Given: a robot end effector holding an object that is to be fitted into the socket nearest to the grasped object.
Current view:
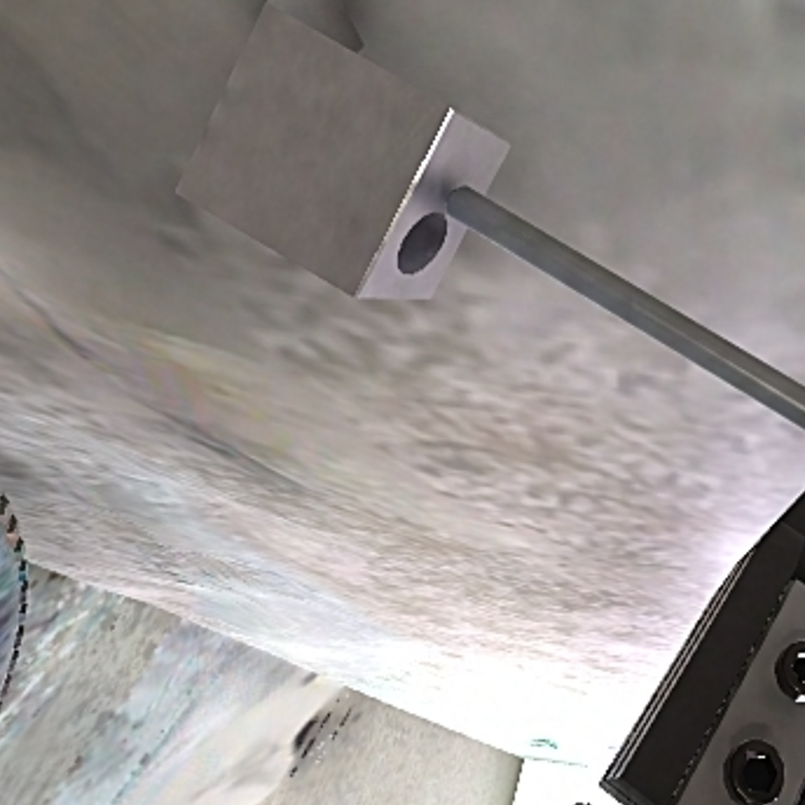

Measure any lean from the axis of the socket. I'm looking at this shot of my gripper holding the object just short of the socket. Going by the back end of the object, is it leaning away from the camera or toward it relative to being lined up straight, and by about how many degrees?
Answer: Toward the camera, 4.5°
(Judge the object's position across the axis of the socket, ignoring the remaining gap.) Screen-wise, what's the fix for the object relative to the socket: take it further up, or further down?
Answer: Take it further down on the screen.
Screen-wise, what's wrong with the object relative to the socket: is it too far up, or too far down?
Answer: It's too far up on the screen.
